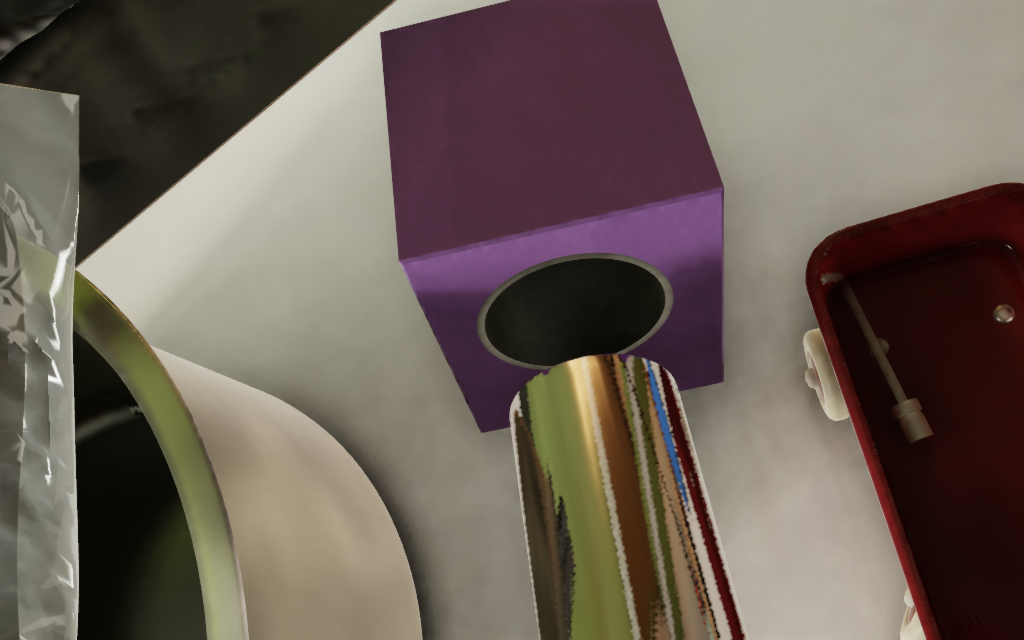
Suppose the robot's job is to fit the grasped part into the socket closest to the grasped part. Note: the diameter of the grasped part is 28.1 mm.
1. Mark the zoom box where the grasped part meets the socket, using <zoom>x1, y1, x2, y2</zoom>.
<zoom>240, 100, 780, 640</zoom>
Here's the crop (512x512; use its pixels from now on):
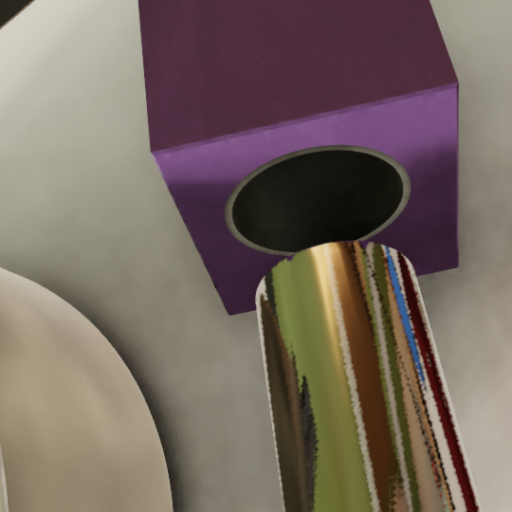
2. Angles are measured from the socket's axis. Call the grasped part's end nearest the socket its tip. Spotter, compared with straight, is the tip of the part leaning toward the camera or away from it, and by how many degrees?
Away from the camera, 5°
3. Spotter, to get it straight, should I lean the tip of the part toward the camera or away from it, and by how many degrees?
Toward the camera, 5°
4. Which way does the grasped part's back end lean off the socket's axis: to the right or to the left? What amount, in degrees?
0°
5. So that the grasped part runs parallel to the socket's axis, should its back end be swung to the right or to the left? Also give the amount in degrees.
0°
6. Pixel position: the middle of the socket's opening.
(317, 205)
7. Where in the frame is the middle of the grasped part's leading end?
(335, 289)
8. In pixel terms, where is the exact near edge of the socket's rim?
(307, 153)
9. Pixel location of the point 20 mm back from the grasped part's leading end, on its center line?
(356, 391)
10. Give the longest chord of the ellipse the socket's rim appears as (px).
173
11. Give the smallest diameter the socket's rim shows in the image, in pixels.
98
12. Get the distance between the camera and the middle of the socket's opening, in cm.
16.4 cm
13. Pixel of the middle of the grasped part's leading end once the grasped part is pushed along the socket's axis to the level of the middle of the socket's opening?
(317, 206)
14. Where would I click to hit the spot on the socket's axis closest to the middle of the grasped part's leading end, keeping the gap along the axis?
(335, 288)
